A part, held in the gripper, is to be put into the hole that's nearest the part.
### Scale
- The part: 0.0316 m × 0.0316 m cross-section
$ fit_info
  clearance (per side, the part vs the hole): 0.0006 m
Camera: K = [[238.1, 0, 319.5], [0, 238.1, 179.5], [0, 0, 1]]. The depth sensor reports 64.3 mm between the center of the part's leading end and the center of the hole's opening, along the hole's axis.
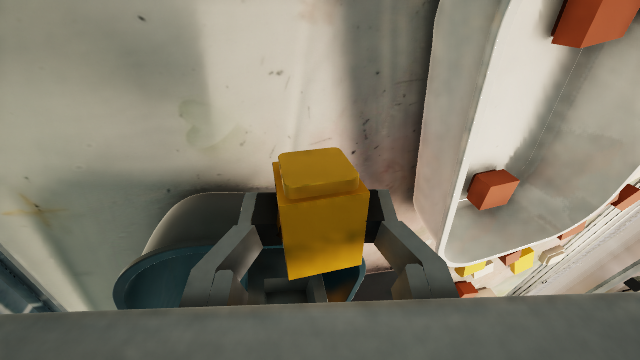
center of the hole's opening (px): (290, 300)
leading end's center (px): (317, 244)
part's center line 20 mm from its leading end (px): (316, 211)
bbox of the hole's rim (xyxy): [264, 276, 320, 331]
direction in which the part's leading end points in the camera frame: [0.01, 0.85, 0.53]
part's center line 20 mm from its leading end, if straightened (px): (328, 214)
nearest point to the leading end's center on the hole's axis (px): (312, 233)

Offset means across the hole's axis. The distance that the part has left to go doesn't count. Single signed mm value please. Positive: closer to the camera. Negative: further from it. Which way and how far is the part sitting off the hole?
5

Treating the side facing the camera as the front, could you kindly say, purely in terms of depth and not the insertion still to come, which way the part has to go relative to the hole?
Toward the back

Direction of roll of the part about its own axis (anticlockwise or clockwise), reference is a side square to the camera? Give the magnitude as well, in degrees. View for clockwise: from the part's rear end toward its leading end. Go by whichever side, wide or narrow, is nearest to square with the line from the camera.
12° anticlockwise

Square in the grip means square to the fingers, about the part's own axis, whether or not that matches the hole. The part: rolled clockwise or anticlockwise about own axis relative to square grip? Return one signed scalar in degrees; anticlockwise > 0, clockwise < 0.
12

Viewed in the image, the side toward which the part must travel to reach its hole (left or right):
Left

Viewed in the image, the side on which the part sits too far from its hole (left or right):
Right
